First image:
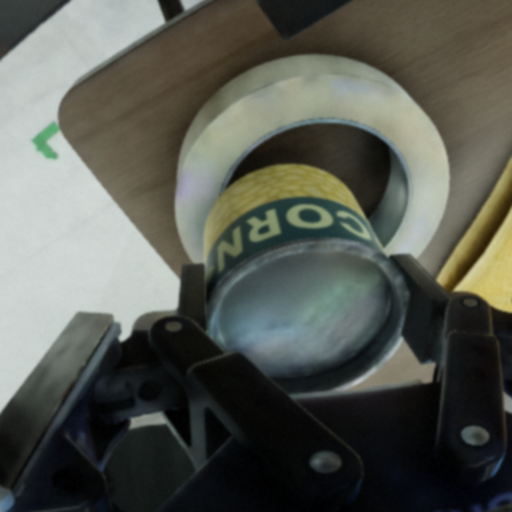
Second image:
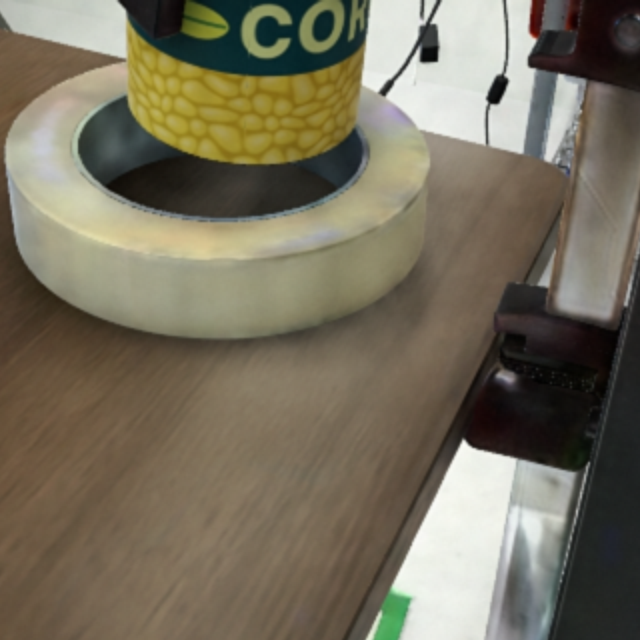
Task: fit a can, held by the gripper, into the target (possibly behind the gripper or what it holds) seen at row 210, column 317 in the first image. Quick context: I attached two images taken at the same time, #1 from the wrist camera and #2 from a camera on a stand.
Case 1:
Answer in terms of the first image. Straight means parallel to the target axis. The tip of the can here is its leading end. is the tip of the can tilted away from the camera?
yes
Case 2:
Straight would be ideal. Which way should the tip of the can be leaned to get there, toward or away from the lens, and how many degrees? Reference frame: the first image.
Toward the lens, 4°
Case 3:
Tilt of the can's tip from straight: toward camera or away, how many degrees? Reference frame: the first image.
Away, 4°
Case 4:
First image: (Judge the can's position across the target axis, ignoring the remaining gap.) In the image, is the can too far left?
Yes
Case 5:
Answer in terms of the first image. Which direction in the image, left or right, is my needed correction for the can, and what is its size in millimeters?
Right, 15.7 mm
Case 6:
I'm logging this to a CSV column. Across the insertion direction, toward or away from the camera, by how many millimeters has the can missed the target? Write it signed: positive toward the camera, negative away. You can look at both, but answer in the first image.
-4.8
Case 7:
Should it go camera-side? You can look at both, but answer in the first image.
Yes.
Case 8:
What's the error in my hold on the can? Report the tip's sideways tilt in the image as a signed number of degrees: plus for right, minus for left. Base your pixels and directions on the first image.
-2°
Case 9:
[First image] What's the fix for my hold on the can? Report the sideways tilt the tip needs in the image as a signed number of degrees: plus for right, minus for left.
2°
